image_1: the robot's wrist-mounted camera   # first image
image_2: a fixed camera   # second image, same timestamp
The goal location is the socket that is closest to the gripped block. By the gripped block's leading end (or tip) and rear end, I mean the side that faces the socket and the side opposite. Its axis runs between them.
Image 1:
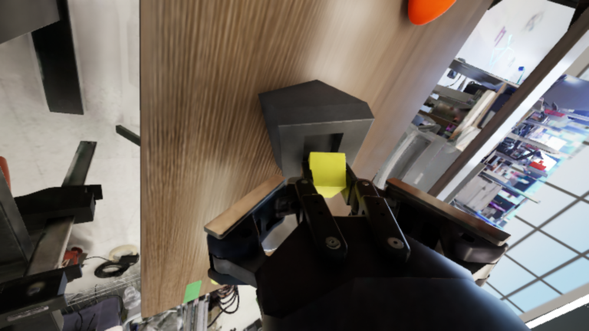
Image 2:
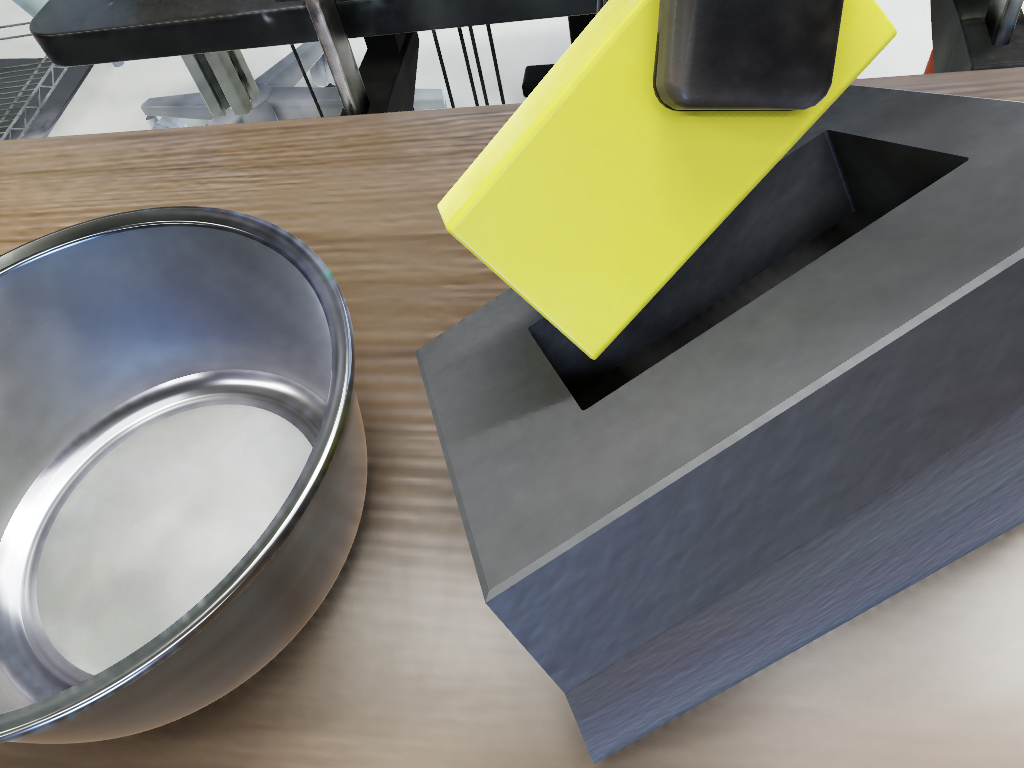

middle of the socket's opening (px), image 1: (319, 156)
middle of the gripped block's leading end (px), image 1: (321, 163)
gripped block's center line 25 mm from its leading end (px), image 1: (322, 188)
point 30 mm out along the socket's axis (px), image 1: (325, 182)
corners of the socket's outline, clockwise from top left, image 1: (304, 135), (343, 132), (331, 171), (301, 174)
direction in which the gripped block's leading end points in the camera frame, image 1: [0.02, -0.95, 0.31]
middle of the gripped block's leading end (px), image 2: (704, 195)
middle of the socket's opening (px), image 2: (718, 254)
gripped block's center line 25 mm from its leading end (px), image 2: (592, 79)
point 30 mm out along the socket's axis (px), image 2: (639, 86)
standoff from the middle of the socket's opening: 10.1 mm
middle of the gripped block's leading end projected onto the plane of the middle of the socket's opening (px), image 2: (728, 248)
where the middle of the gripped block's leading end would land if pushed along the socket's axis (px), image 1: (320, 155)
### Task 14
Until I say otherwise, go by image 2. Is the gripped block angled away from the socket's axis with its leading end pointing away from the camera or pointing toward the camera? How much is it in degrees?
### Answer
toward, 3 degrees
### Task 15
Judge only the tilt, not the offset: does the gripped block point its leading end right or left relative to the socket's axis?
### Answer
right
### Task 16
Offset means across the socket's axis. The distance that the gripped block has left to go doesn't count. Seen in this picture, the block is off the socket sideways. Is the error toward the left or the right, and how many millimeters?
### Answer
Toward the right, 1.8 mm
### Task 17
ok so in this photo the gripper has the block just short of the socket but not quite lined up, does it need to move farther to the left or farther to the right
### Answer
farther to the left
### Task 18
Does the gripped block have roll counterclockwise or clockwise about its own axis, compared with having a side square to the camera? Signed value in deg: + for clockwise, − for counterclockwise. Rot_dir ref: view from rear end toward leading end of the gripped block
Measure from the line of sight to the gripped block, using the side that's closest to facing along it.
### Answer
-11
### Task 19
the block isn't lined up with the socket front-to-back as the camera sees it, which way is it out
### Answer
back, away from the camera
